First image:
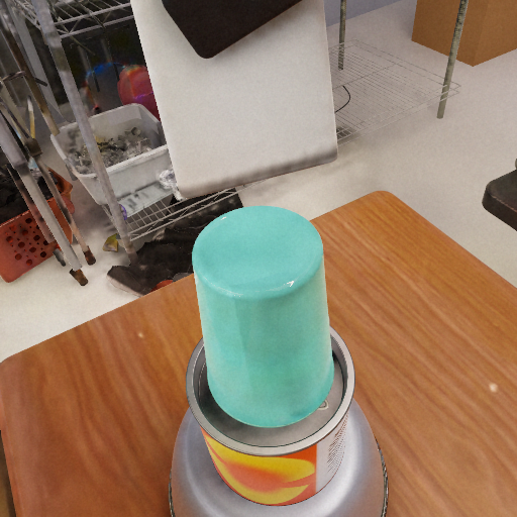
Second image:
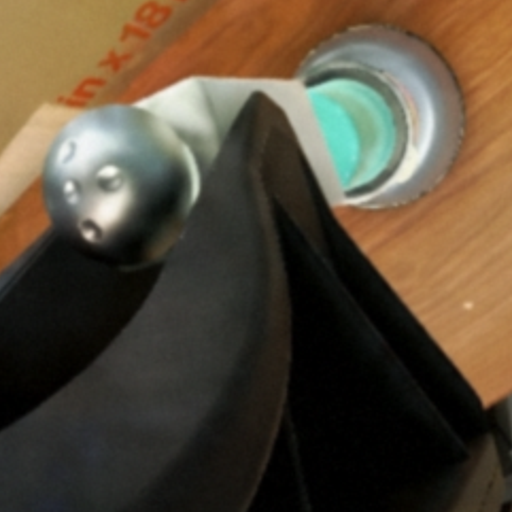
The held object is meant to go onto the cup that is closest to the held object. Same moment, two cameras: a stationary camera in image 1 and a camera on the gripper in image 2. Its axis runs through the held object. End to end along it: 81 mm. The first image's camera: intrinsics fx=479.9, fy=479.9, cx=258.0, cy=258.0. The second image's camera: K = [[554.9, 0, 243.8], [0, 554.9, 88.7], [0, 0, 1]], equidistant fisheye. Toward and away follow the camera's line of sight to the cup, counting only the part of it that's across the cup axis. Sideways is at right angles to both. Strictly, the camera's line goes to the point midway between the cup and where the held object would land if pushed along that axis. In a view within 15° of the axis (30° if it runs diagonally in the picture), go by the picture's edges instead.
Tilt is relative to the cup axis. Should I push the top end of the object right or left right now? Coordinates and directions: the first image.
Right
